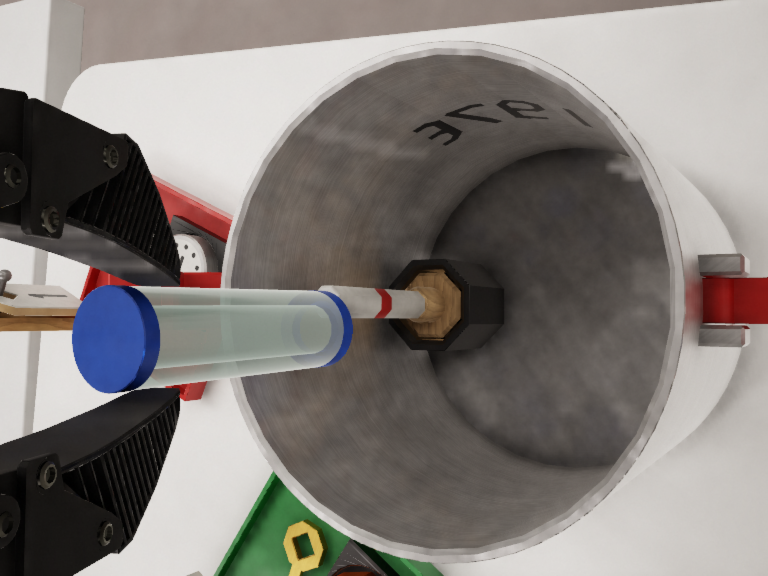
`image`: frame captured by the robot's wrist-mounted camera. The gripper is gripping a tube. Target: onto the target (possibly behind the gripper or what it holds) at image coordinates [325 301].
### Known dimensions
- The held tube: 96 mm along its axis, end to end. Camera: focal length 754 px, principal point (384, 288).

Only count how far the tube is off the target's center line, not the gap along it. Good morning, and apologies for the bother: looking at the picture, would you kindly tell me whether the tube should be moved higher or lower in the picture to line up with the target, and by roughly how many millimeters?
Higher, by 9.9 mm
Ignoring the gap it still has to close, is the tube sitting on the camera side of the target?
No
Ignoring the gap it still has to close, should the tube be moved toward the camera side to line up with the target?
Yes
